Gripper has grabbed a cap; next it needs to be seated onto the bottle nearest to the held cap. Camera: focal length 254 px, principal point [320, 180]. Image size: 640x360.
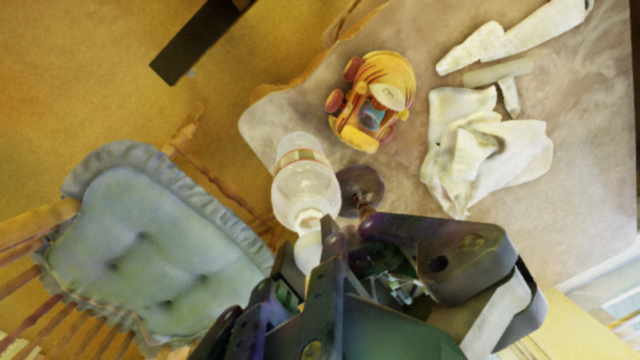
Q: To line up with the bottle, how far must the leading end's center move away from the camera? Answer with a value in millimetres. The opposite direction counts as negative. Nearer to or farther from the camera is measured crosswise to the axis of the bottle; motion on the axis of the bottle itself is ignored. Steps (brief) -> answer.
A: Leading end at [316, 249], bottle at [311, 227]
Gap along the axis ≈ 29.6 mm
Pushed straight on, it lands at [312, 223]
Its miss has a component of 4.1 px towards the camera
Scale that way ≈ 1.15 px/mm
Offset = 4.1 / 1.15 = 3.6 mm
So: 3.6
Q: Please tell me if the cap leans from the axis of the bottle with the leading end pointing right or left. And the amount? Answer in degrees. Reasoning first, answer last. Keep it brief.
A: Leading end at [316, 249]
10 mm back along its center line: [318, 259]
If it were straight, that would be at [318, 259]
The difference has a component of 0.2 px right
At about 1.69 px/mm, that's 0.2 / 1.69 = 0.1 mm
Its back end leans asin(0.1 / 10) = 1° that way, so its leading end points left
So: 1° left
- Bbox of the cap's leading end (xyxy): [293, 230, 338, 266]
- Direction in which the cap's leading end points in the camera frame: [-0.13, -0.39, 0.91]
